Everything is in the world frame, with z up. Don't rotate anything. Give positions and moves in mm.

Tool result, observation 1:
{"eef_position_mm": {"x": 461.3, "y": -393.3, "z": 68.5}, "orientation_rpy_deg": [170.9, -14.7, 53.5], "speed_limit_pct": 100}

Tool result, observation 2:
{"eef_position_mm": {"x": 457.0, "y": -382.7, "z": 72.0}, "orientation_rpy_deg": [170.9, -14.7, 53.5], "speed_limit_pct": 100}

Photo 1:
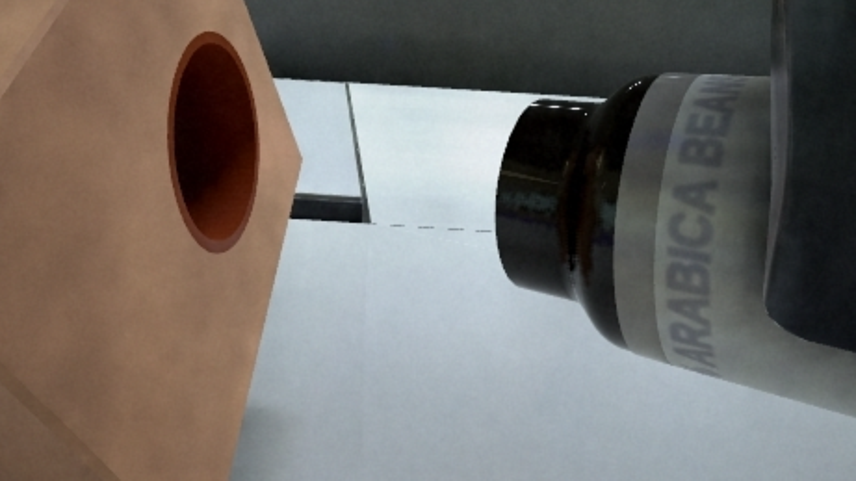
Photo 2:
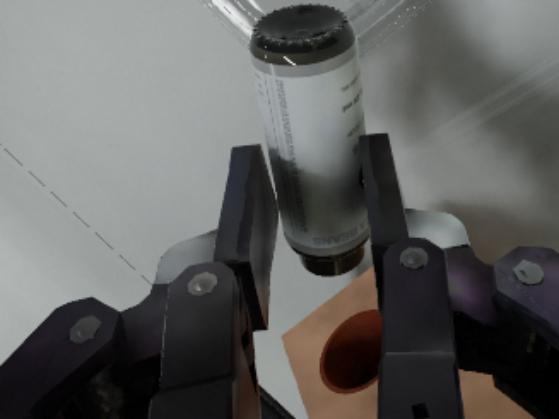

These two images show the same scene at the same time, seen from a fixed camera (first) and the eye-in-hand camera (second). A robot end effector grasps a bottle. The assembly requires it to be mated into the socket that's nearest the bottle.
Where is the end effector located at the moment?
{"x": 457.0, "y": -382.7, "z": 72.0}
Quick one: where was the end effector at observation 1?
{"x": 461.3, "y": -393.3, "z": 68.5}
